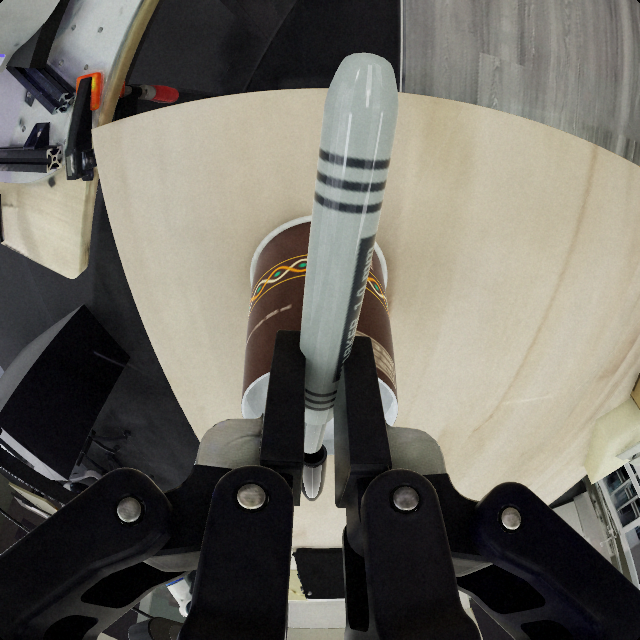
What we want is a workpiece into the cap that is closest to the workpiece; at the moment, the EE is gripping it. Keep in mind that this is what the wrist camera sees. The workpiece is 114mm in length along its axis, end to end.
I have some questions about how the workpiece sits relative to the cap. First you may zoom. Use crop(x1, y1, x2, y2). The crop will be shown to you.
crop(240, 380, 360, 500)
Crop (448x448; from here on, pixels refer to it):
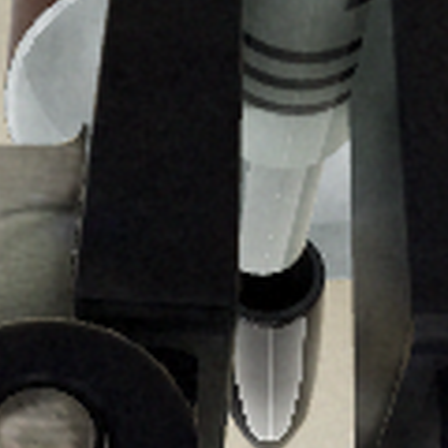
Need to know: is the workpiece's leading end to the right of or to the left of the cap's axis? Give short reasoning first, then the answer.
Leading end at [260, 234], cap at [268, 271]
Gap along the axis ≈ 13.4 mm
Pushed straight in, it lands at [261, 296]
Its miss has a component of 6.7 px left
Scale that way ≈ 9.13 px/mm
Offset = 6.7 / 9.13 = 0.7 mm
Final answer: Left
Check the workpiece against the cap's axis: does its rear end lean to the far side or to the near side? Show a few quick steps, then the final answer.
Leading end at [260, 234]
30 mm back along its center line: [285, 80]
If it were straight, that would be at [258, 41]
The difference has a component of 36.6 px to the near side
At about 9.52 px/mm, that's 36.6 / 9.52 = 3.8 mm
Its rear end leans asin(3.8 / 30) = 7° that way, so its leading end points to the far side
Final answer: Near side
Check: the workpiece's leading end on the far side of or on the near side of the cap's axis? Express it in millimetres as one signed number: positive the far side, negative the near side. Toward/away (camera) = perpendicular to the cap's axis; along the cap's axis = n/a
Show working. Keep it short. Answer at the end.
Leading end at [260, 234], cap at [268, 271]
Gap along the axis ≈ 13.4 mm
Pushed straight in, it lands at [261, 296]
Its miss has a component of 24.3 px to the near side
Scale that way ≈ 7.74 px/mm
Offset = 24.3 / 7.74 = 3.1 mm
Final answer: -3.1
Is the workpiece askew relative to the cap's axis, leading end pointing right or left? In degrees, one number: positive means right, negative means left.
-4
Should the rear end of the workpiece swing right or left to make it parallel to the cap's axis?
Left
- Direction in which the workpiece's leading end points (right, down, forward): [-0.09, 0.73, 0.68]
